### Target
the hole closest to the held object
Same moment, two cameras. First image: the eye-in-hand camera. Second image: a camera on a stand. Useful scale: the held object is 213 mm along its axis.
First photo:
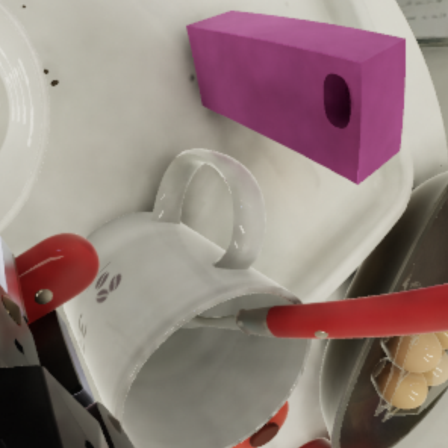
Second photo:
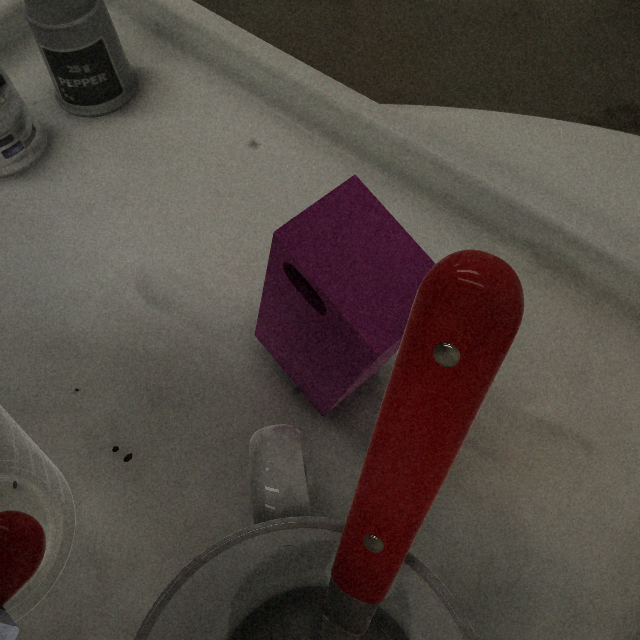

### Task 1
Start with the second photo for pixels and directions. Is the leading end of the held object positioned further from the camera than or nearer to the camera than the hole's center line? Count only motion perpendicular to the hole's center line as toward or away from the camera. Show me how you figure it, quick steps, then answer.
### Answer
The second photo: leading end at (35, 519), hole at (304, 288)
The first photo: leading end at (94, 246), hole at (336, 101)
Let g be the gap along the axis, d the offset away from the second photo's camera, and s the offset downward in the second photo
s ≈ 5.5 mm
In the second photo it looks 85.0 mm out along the axis: 0.95 g + 0.31 d = 85.0
In the first photo it looks 4.7 mm across the axis (down is positive): -0.74 d + 0.67 s = 4.7
Solving: g = 89.9 mm, d = -1.4 mm
Answer: Nearer
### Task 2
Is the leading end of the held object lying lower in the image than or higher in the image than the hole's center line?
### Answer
Lower
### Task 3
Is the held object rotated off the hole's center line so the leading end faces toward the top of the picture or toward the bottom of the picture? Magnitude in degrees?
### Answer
Up, 8 deg
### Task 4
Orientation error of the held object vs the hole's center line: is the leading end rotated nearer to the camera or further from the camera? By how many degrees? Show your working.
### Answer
If it were straight, the held object would be seen about 100° from end-on
It's seen about 95° from end-on
Its back end leans 100 - 95 = 5° nearer to the camera, so its leading end points further from the camera
Answer: Further, 5 deg
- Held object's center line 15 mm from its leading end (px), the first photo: (44, 278)
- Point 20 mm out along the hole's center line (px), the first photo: (297, 123)
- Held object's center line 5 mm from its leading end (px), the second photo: (19, 535)
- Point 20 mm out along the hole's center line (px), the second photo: (249, 330)
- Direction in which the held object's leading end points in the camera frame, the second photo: [0.64, -0.68, 0.37]
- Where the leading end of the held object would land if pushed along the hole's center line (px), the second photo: (317, 303)
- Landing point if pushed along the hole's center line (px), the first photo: (337, 117)
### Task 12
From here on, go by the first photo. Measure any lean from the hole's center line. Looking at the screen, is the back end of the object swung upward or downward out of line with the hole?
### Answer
downward
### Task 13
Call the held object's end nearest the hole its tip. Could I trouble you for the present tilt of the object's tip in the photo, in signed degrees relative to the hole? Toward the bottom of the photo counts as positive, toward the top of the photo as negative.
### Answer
-9°
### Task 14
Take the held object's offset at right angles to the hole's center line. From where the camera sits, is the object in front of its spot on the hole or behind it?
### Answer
behind
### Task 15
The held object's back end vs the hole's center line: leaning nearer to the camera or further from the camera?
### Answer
Further
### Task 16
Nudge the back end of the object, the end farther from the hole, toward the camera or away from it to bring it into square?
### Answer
Toward the camera
